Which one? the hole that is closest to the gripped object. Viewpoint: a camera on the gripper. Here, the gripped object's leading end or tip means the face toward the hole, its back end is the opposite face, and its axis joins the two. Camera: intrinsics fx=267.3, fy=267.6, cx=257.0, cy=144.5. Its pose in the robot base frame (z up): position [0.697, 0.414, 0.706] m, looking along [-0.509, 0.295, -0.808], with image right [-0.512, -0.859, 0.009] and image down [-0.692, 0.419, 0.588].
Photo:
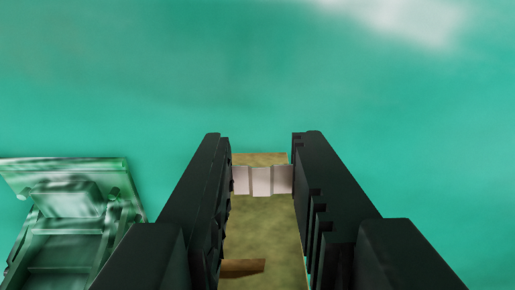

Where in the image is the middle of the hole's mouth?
(230, 268)
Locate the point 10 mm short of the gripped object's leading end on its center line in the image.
(263, 164)
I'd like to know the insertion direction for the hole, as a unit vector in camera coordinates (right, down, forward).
[0.02, 0.81, 0.59]
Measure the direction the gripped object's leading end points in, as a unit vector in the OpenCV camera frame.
[0.02, 0.81, 0.59]
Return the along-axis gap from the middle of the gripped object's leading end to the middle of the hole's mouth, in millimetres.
18 mm
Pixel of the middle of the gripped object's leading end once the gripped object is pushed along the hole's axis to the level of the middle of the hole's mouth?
(264, 232)
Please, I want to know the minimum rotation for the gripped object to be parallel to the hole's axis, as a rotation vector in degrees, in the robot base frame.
[0, 0, 0]
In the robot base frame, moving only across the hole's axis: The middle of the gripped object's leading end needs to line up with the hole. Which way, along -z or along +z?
+z
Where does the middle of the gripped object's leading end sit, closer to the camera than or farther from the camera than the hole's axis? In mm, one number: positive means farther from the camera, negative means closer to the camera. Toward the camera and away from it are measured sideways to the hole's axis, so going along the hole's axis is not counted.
11
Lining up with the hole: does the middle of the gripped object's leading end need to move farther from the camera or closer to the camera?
Closer
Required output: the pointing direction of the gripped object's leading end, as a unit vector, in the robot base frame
[-0.87, 0.50, 0.00]
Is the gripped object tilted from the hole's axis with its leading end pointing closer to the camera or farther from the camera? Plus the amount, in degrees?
0°
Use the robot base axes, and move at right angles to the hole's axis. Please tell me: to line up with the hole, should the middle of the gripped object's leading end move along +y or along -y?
+y
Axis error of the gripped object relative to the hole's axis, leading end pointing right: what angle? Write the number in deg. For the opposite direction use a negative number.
0
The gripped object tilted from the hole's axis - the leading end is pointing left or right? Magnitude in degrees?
0°
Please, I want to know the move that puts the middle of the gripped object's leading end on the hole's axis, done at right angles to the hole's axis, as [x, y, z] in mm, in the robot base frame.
[4.8, 8.4, 11.6]
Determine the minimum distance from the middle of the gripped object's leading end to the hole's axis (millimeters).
15 mm
